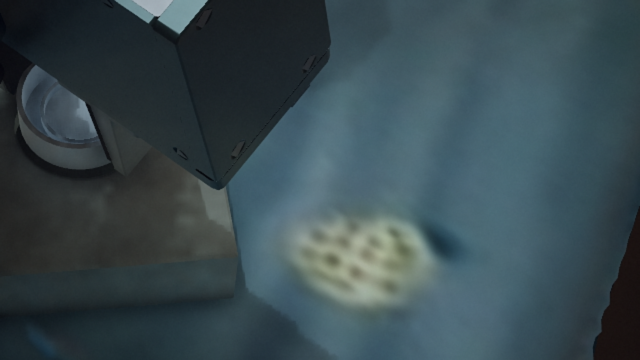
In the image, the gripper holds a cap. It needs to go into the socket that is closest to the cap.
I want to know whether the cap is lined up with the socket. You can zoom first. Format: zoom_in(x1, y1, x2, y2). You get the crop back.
zoom_in(0, 0, 220, 220)
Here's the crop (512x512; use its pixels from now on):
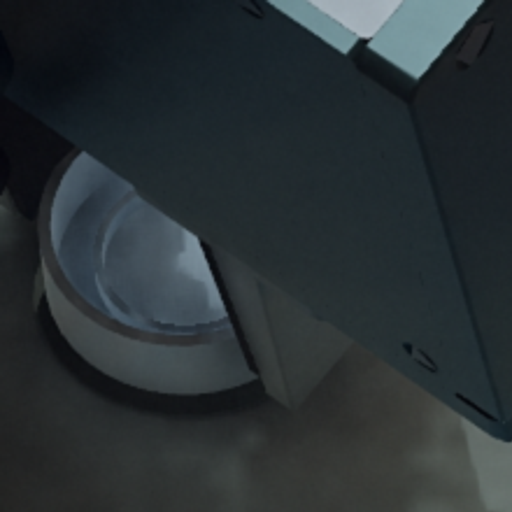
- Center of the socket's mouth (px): [184, 296]
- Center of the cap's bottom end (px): [189, 274]
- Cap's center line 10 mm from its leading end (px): [185, 230]
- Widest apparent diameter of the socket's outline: 302 px
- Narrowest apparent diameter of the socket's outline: 235 px
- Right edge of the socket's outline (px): [335, 301]
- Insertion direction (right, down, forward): [-0.10, 0.60, 0.79]
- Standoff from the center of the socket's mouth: 3.4 mm
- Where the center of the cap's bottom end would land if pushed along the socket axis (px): [188, 292]
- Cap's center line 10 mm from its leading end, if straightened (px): [191, 221]
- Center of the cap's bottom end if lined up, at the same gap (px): [185, 279]
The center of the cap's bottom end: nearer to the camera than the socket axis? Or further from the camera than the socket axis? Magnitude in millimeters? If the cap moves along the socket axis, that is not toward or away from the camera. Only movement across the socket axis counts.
0.7 mm further
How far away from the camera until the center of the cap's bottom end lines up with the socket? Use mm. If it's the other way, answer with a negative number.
-0.7
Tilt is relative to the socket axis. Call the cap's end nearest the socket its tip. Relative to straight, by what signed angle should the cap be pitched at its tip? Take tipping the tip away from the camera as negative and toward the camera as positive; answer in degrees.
+7°
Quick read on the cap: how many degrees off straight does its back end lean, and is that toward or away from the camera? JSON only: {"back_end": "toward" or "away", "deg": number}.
{"back_end": "toward", "deg": 7}
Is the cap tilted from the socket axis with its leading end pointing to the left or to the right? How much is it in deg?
4 deg right
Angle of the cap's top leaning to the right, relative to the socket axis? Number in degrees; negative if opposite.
-4
